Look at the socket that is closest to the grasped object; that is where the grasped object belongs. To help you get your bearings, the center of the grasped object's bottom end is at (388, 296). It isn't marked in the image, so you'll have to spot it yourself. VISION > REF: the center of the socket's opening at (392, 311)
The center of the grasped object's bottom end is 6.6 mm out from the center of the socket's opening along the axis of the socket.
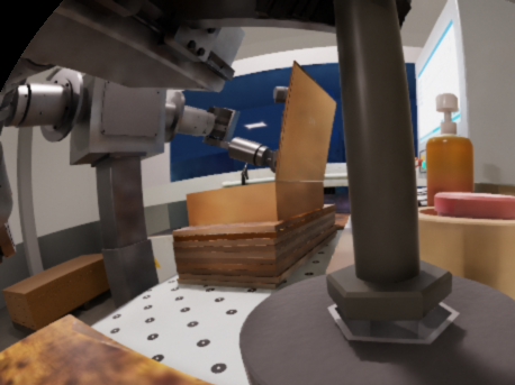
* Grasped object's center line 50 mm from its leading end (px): (376, 106)
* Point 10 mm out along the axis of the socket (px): (393, 279)
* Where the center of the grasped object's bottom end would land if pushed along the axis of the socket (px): (388, 318)
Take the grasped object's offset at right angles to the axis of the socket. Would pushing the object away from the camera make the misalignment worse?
No
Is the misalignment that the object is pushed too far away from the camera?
No
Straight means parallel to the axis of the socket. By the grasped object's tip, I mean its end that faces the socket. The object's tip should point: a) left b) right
a
